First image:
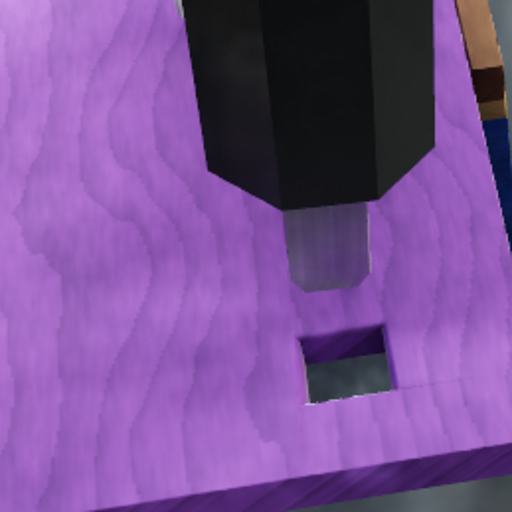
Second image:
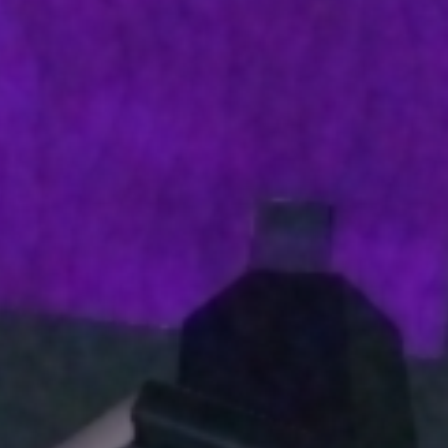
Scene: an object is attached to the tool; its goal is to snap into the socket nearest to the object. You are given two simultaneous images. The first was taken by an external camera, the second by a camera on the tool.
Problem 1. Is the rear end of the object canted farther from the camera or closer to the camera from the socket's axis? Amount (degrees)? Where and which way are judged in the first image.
2.6 degrees closer
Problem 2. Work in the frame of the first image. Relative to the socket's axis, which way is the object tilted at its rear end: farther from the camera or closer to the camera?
Closer
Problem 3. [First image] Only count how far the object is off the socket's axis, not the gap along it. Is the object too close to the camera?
No.
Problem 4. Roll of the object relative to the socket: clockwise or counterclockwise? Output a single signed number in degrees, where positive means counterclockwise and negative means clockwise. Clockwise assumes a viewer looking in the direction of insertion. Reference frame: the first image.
+1.5
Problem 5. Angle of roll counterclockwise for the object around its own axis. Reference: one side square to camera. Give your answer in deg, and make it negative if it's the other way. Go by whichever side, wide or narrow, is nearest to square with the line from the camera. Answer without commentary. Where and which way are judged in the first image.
+3.2
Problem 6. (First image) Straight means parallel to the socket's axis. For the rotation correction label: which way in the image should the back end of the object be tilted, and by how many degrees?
Left, 4.5°
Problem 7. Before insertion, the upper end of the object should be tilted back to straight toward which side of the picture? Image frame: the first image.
Left
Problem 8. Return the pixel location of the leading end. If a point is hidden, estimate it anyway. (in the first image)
(328, 270)
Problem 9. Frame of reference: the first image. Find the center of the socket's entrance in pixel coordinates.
(344, 360)
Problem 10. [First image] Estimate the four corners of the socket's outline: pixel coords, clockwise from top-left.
(296, 335), (383, 321), (393, 387), (303, 401)
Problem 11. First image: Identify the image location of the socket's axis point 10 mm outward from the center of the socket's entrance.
(333, 308)
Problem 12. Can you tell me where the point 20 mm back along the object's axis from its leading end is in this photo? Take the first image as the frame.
(319, 154)
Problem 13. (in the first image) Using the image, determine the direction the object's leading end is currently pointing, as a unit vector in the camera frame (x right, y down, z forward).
[-0.02, 0.61, 0.79]
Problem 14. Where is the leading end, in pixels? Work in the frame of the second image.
(286, 252)
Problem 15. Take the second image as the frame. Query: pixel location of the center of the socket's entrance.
(288, 237)
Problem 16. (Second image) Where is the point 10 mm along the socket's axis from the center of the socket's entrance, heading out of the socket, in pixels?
(284, 273)
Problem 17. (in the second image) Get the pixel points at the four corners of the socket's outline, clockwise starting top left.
(251, 198), (333, 206), (325, 276), (245, 267)
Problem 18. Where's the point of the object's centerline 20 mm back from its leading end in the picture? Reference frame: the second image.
(288, 340)
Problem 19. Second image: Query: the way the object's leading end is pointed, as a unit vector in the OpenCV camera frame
[0.04, -0.49, 0.87]
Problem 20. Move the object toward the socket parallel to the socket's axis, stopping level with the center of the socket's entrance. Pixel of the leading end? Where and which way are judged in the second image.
(292, 210)
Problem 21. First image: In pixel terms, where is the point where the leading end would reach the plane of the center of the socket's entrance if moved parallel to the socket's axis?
(341, 335)
